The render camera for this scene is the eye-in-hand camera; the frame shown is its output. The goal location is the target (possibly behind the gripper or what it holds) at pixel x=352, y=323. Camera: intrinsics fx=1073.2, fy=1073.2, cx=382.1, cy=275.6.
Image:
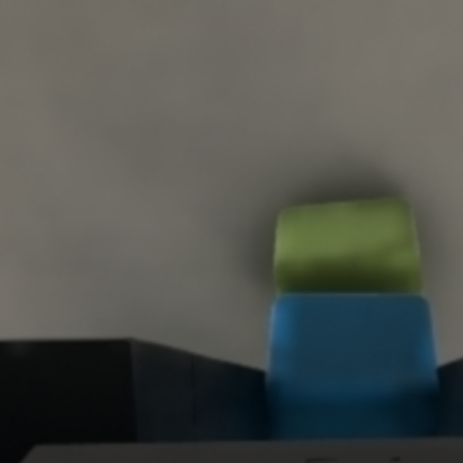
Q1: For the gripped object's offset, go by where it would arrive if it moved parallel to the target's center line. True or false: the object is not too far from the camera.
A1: True

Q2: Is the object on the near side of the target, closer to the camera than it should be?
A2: Yes

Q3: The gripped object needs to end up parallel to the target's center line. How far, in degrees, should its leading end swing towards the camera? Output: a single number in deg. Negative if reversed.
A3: -5

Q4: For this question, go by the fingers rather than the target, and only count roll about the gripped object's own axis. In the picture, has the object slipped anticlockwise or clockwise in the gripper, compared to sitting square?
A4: clockwise

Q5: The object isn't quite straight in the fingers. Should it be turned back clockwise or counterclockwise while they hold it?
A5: It should be turned back counterclockwise, 2 degrees.

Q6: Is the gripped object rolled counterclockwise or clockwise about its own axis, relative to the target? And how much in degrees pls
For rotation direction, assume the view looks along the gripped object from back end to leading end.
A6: clockwise, 6°

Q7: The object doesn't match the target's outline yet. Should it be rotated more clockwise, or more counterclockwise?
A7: It should be rotated more counterclockwise.

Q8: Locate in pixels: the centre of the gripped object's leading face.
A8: (351, 348)

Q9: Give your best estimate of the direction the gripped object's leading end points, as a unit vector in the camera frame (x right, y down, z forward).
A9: [-0.03, -0.56, 0.83]

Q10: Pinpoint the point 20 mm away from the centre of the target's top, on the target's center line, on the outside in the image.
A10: (355, 386)

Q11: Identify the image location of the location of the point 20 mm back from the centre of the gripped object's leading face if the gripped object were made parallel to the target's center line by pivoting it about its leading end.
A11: (353, 417)
